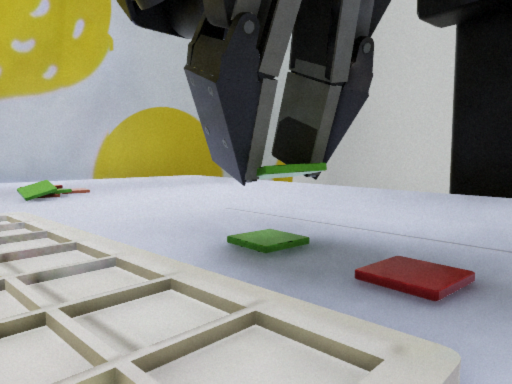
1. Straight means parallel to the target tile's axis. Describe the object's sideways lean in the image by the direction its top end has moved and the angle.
Left, 6°
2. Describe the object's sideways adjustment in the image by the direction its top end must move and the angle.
Right, 6°
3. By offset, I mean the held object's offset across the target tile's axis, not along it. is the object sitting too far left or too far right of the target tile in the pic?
too far right
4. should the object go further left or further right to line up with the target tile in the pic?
further left
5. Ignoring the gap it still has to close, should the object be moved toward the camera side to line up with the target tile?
No
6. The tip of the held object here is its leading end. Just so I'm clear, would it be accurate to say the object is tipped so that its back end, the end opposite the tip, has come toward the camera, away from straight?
No
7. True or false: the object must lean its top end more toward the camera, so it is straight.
True
